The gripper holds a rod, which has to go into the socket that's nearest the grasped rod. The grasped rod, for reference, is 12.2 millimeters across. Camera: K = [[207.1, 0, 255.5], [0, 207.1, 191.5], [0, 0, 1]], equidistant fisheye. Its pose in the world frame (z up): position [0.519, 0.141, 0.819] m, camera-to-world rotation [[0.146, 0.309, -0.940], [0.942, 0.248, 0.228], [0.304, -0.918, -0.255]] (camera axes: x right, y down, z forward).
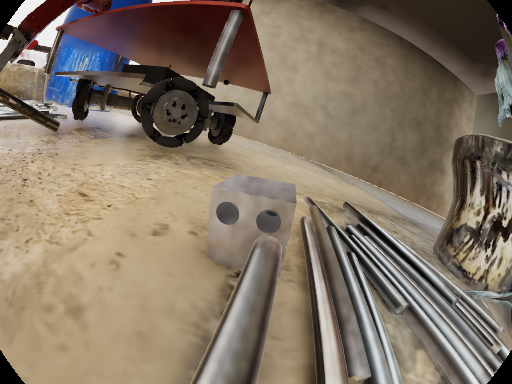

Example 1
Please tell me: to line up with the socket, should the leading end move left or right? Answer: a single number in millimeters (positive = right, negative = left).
-3.0

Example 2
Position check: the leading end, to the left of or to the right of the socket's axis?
Right

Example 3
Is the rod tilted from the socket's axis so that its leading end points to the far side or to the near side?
Near side

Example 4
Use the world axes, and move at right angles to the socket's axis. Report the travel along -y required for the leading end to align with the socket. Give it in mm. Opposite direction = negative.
3.0

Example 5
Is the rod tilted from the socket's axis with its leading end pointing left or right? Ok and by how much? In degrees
0°

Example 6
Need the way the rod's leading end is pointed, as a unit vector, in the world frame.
[-0.94, 0.33, 0.04]

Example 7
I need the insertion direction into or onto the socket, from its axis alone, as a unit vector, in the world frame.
[-0.94, 0.33, 0.00]

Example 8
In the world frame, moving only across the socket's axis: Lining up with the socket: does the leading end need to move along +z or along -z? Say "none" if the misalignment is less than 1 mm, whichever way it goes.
+z

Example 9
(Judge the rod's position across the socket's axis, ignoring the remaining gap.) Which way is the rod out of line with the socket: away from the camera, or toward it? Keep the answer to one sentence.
It is out of line away from the camera.

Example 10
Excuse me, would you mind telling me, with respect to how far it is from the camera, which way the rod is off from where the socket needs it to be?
Too far from the camera
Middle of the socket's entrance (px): (268,222)
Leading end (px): (267,247)
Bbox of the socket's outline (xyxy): [256, 209, 281, 233]
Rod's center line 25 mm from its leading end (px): (256,284)
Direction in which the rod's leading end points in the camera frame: [0.19, -0.24, 0.95]
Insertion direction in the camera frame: [0.17, -0.21, 0.96]
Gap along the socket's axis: 23.1 mm
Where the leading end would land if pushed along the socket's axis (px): (272,227)
